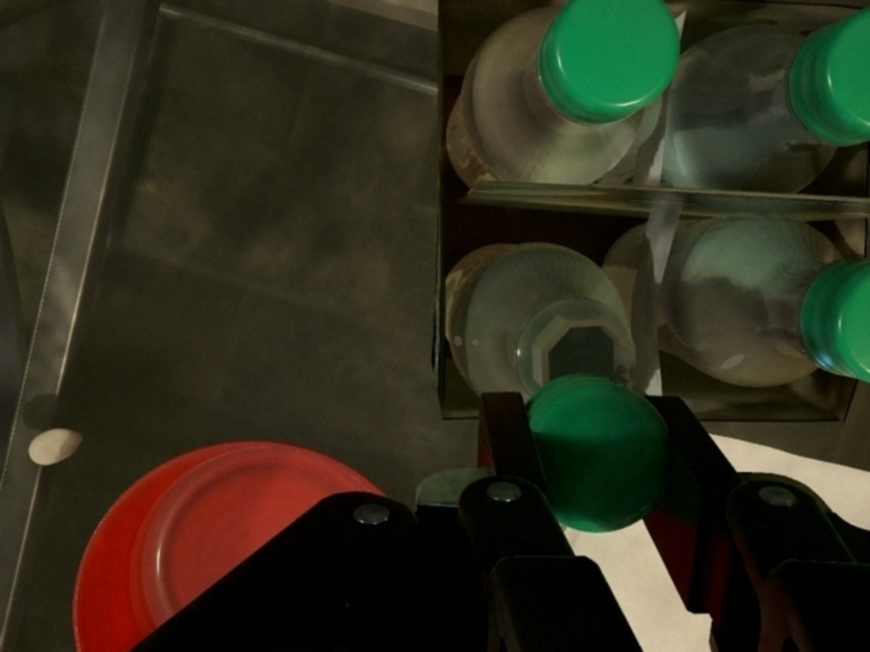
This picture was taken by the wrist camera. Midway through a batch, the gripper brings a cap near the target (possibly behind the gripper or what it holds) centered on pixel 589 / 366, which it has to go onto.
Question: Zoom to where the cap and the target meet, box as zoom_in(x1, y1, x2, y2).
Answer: zoom_in(440, 250, 810, 620)
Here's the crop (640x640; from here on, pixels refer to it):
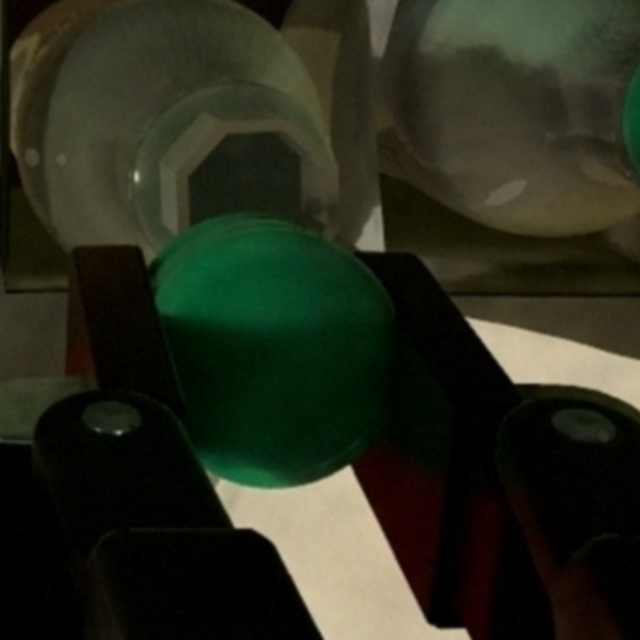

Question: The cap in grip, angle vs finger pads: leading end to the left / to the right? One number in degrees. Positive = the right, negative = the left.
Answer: 1

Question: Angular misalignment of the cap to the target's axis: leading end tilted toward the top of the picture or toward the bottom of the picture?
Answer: down

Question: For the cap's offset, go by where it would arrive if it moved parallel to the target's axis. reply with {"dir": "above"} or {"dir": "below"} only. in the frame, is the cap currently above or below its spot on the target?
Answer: {"dir": "below"}

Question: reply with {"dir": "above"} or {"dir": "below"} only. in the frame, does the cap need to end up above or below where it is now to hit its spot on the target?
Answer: {"dir": "above"}
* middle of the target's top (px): [258, 201]
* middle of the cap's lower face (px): [246, 331]
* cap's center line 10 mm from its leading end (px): [264, 349]
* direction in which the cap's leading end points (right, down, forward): [-0.01, -0.06, 1.00]
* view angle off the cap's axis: 15 degrees

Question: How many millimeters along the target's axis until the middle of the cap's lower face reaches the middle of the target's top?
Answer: Hard to tell from nearly end-on: probably 6 to 25 mm. A side view would help.
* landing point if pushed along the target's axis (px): [217, 298]
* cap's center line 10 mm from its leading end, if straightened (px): [267, 354]
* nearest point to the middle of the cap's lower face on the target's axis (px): [292, 224]
